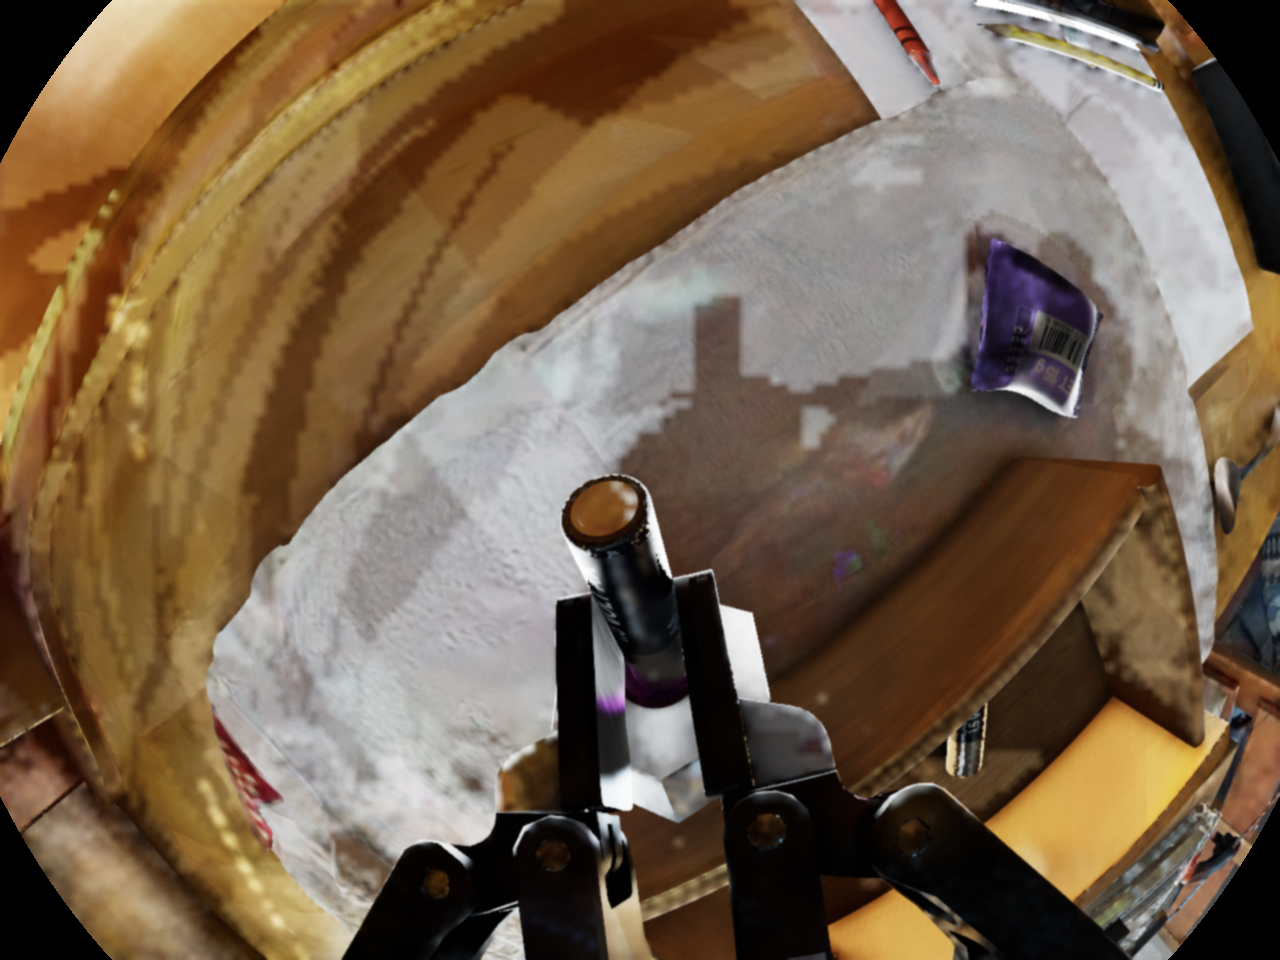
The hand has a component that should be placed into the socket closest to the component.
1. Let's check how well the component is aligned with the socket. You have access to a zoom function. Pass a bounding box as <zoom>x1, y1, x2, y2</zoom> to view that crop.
<zoom>500, 430, 820, 750</zoom>
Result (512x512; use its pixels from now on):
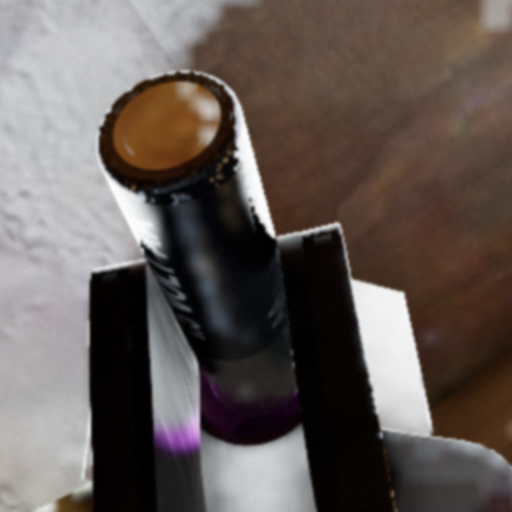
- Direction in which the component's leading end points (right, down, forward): [0.17, 0.72, 0.68]
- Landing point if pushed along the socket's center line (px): (261, 378)
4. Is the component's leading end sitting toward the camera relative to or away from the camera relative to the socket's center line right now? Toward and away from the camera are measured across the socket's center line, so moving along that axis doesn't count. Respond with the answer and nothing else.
Away
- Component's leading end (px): (259, 372)
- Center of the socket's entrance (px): (251, 384)
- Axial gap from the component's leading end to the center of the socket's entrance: 1.5 mm
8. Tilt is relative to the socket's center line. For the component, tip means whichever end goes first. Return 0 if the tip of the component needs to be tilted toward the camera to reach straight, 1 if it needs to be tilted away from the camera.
0
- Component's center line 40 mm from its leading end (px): (203, 191)
